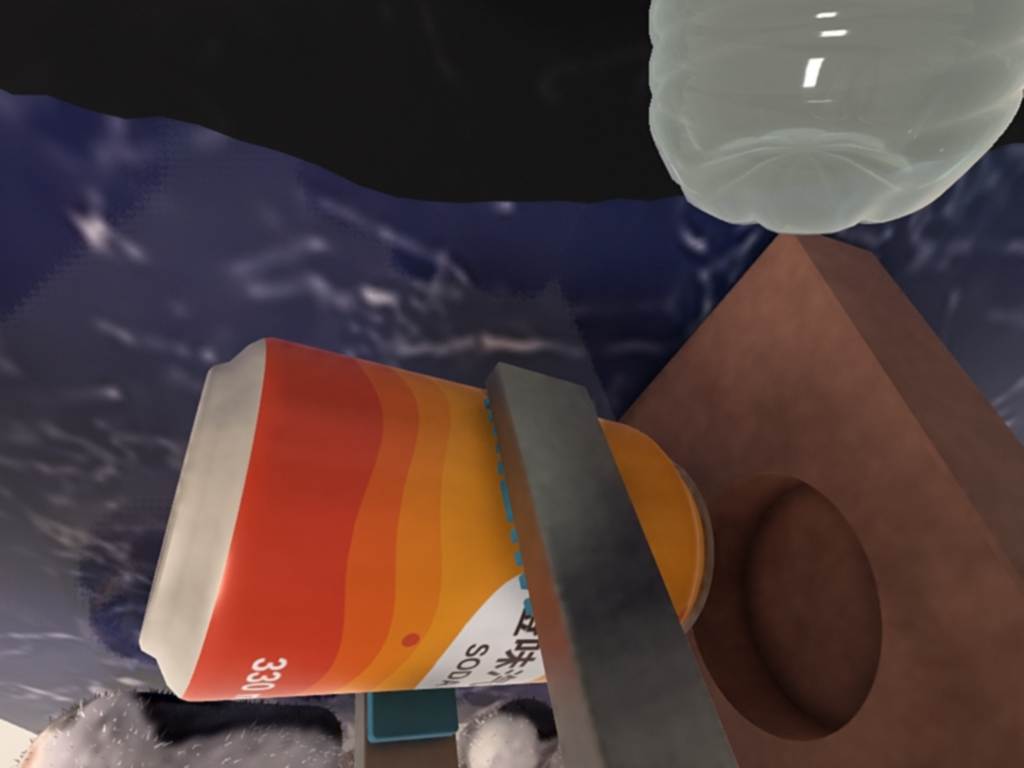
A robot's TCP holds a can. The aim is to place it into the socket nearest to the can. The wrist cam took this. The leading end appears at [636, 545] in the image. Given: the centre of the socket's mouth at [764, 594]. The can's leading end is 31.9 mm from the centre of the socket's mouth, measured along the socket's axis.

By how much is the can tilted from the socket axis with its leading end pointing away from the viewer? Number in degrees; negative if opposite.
11.8
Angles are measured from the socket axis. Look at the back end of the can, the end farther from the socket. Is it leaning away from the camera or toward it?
Toward it
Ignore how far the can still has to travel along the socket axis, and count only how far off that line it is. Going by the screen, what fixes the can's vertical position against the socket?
Bring it lower
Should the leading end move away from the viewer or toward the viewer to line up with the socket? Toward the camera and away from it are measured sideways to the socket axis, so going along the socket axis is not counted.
toward
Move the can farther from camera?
No
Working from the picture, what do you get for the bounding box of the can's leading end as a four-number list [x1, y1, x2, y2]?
[577, 452, 715, 650]
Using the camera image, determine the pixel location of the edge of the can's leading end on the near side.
[715, 549]
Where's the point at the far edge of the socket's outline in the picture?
[686, 585]
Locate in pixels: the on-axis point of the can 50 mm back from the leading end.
[485, 530]
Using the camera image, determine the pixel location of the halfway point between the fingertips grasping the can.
[457, 486]
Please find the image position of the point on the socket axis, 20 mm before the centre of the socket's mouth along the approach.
[704, 590]
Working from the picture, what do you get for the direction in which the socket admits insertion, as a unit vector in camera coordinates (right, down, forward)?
[0.94, 0.17, 0.31]
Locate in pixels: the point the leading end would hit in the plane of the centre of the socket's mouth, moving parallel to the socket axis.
[727, 554]
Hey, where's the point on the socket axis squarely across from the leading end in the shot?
[665, 588]
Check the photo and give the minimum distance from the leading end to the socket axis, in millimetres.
17.3 mm
